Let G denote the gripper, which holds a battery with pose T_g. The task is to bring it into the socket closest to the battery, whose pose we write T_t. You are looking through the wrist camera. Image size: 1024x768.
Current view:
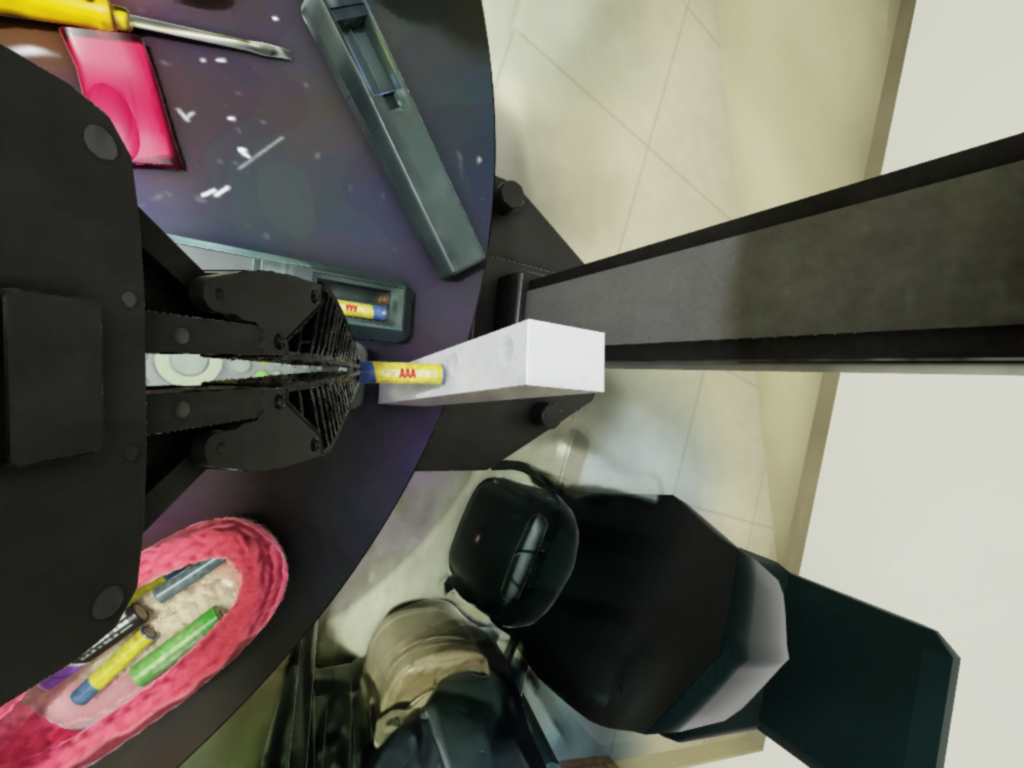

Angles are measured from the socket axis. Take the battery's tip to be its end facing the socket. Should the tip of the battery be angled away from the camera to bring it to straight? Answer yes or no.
yes
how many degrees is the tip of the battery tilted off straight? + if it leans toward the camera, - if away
+8.4°
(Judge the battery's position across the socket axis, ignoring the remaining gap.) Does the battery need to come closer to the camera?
Yes.
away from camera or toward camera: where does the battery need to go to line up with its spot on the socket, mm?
toward camera, 7 mm
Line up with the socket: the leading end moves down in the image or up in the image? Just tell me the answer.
Up
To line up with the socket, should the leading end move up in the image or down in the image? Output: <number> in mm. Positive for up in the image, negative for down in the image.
5
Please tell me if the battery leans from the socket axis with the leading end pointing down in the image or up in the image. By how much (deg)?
Up, 4.0°
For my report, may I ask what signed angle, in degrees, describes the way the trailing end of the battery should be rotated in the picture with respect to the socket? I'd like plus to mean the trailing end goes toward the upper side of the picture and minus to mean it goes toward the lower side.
+4.0°
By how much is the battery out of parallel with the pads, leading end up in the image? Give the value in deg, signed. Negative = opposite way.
-0.7
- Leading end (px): x=442, y=374
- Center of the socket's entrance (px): x=453, y=364
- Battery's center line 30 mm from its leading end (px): x=381, y=372
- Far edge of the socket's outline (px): x=448, y=364
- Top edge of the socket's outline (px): x=454, y=352
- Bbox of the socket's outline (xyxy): [448, 352, 458, 376]
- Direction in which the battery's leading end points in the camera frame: [0.93, 0.02, 0.38]
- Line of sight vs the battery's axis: 76.8°
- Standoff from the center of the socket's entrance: 2 mm
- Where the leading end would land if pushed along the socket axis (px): x=446, y=374
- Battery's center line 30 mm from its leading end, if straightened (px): x=382, y=368
